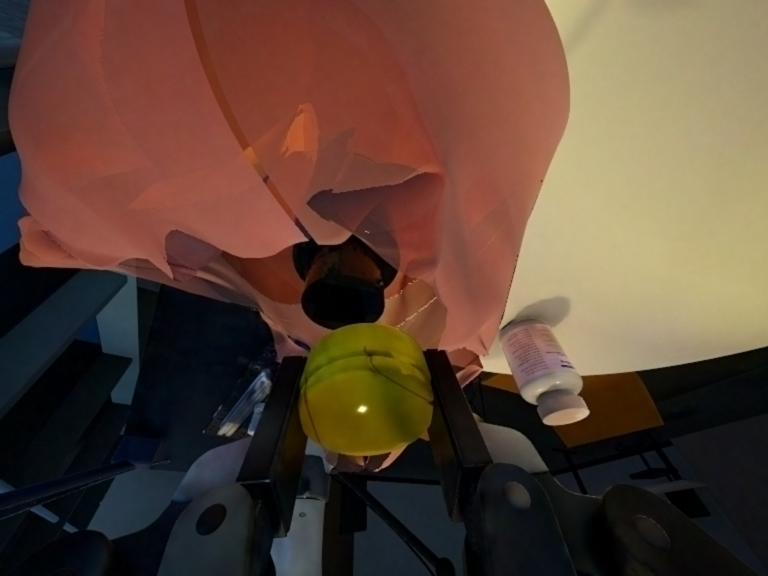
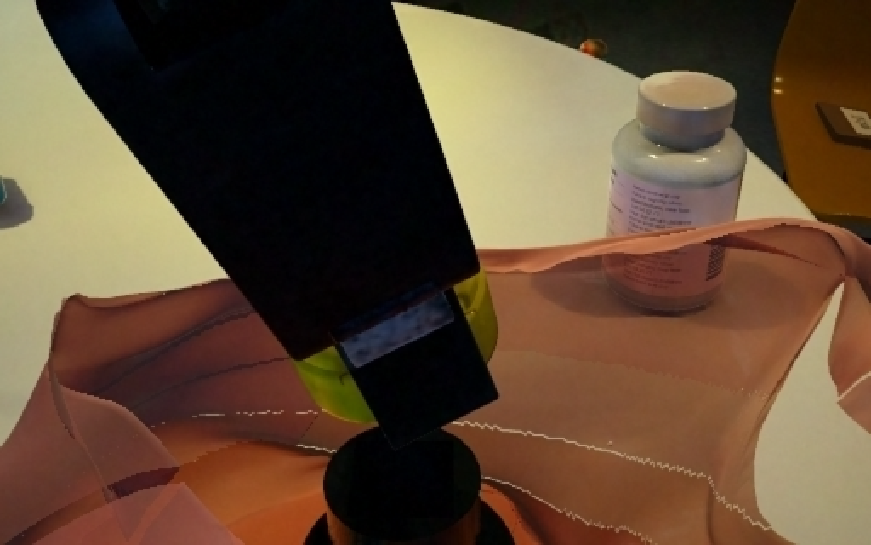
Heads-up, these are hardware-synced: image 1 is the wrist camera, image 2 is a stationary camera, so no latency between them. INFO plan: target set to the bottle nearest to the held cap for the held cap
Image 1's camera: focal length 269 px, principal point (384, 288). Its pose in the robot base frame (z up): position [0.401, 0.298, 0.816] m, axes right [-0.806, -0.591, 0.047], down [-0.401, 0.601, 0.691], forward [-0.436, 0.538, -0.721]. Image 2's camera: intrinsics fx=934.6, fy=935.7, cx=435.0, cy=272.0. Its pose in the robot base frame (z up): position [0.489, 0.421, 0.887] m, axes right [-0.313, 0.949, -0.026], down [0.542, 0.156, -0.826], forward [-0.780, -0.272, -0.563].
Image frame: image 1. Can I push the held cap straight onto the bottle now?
No. Swing the held cap's rear end 15° further from the camera, pivoting on its leading end. Shift the held cap 9 mm to the left and 3 mm nearer to the camera. Then slide it straight on.
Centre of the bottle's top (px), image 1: (343, 306)
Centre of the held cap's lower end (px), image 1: (366, 371)
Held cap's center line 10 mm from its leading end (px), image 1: (367, 396)
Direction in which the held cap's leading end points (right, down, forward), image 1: [-0.06, -0.49, 0.87]
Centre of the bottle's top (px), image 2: (402, 477)
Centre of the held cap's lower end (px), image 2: (400, 347)
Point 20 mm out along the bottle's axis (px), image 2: (397, 404)
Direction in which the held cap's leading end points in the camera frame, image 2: [0.27, 0.76, 0.59]
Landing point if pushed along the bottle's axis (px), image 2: (406, 444)
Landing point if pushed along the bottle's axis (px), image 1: (366, 311)
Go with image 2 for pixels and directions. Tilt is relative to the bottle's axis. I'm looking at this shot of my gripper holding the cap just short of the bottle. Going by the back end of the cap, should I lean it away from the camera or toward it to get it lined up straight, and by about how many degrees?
Away from the camera, 3°
